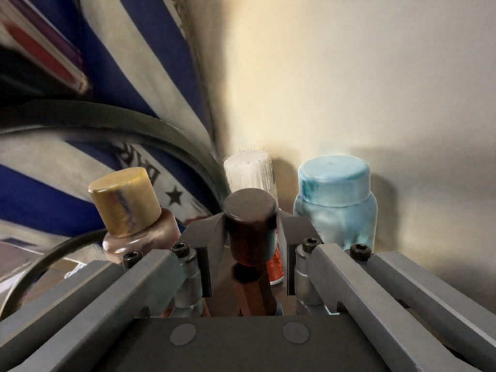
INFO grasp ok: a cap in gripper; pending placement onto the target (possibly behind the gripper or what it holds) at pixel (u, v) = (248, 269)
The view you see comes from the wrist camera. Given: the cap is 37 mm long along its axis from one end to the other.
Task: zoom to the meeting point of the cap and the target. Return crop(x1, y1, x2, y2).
crop(190, 200, 320, 330)
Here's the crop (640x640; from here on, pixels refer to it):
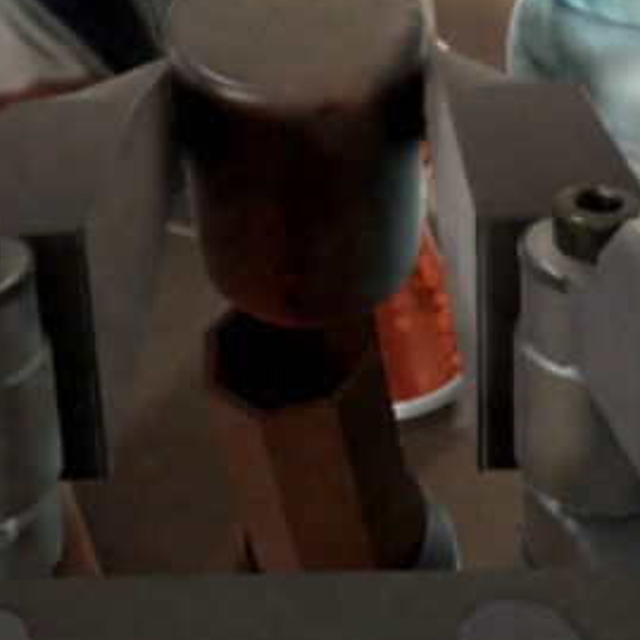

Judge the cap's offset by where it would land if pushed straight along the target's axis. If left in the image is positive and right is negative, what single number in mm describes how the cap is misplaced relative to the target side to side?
-5.7 mm

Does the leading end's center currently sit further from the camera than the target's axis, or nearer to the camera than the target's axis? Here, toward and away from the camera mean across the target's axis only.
Further

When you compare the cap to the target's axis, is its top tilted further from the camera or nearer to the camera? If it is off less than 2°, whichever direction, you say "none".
Nearer

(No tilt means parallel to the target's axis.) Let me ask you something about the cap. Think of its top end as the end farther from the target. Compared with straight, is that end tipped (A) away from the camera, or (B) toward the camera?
B

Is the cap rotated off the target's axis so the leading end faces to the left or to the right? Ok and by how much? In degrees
5° left

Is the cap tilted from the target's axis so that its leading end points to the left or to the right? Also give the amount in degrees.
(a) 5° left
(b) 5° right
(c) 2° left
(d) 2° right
a

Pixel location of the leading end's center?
(308, 231)

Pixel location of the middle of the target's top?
(290, 341)

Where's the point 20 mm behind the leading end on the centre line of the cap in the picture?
(299, 119)

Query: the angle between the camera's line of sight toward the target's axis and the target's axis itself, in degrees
46

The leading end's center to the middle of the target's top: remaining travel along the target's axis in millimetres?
10.0 mm

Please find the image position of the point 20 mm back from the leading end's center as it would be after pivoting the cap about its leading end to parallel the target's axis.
(278, 103)

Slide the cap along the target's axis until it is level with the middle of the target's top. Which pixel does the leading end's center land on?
(322, 290)
